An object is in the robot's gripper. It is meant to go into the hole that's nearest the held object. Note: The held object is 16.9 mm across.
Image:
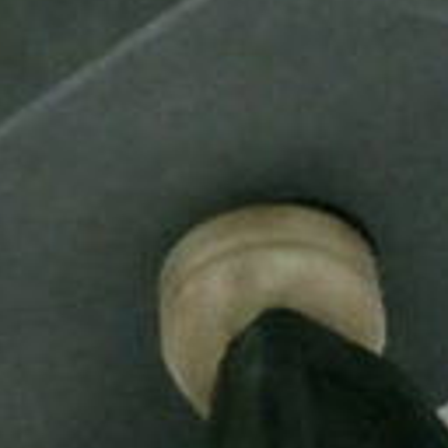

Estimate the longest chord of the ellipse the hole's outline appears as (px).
223
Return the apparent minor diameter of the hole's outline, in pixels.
139
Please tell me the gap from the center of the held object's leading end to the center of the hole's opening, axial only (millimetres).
2.2
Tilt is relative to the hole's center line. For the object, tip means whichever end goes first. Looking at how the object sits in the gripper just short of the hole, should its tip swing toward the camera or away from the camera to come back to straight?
Its tip should swing 7° toward the camera.
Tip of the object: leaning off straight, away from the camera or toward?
Away
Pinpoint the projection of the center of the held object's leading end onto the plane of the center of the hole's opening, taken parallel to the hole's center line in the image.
(260, 258)
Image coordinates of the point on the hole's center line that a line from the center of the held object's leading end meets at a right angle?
(275, 298)
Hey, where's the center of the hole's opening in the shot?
(268, 276)
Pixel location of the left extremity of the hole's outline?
(161, 310)
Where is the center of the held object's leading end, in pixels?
(267, 280)
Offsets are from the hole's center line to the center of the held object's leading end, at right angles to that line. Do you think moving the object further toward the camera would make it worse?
Yes
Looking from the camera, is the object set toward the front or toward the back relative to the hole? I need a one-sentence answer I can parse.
It is set toward the front.
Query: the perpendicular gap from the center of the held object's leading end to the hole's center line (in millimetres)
2.5
